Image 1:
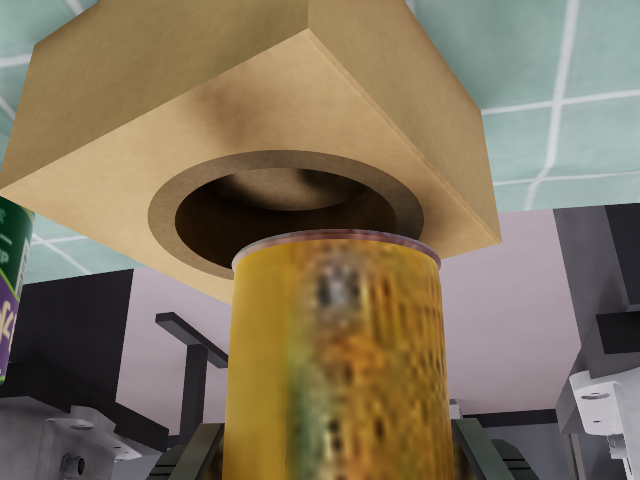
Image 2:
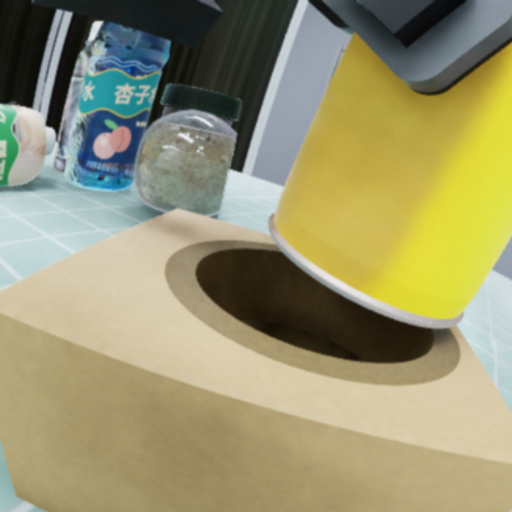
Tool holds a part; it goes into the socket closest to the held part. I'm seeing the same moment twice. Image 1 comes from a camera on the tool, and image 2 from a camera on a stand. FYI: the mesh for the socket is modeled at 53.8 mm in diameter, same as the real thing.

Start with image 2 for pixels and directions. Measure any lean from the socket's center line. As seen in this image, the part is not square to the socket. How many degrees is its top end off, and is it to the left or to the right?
7.1 degrees, to the right
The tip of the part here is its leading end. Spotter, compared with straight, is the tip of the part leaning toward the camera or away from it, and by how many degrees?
Away from the camera, 4.4°
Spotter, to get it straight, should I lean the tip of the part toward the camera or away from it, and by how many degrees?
Toward the camera, 4.4°
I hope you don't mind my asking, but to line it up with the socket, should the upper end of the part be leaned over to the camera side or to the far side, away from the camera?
Far side
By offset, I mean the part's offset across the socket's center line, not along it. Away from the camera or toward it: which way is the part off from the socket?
away
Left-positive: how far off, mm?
-8.3 mm
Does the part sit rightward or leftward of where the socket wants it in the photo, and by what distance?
Rightward, 8.3 mm
